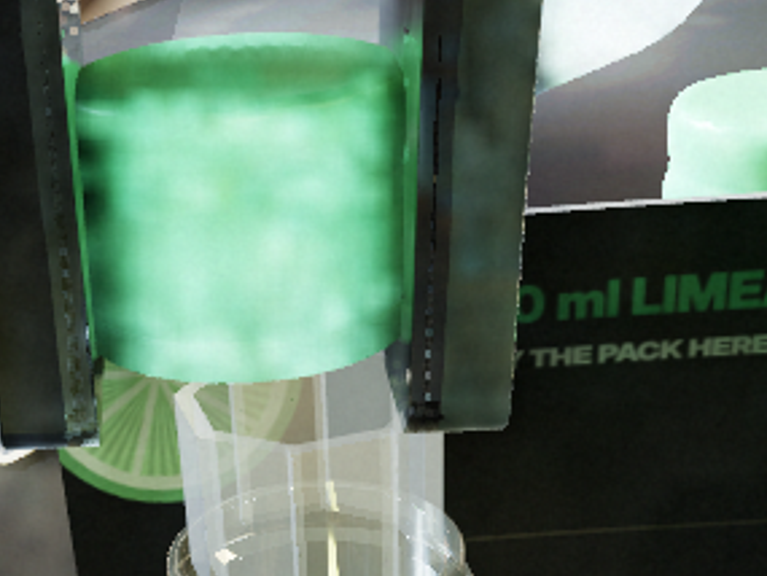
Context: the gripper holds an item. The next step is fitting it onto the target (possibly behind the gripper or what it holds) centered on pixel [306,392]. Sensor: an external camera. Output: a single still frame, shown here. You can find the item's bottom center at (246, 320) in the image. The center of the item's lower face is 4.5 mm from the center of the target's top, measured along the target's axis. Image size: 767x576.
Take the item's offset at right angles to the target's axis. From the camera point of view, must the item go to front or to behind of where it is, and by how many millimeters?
To front, 4.0 mm

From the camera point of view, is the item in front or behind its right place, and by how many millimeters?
Behind, 4.0 mm
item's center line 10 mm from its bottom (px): (240, 189)

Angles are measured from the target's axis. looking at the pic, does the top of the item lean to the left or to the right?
right

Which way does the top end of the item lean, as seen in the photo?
Right

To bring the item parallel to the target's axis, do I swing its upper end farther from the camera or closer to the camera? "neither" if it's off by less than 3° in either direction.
neither

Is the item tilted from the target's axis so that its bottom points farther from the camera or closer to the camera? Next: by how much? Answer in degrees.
1° closer
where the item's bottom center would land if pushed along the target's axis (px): (250, 375)
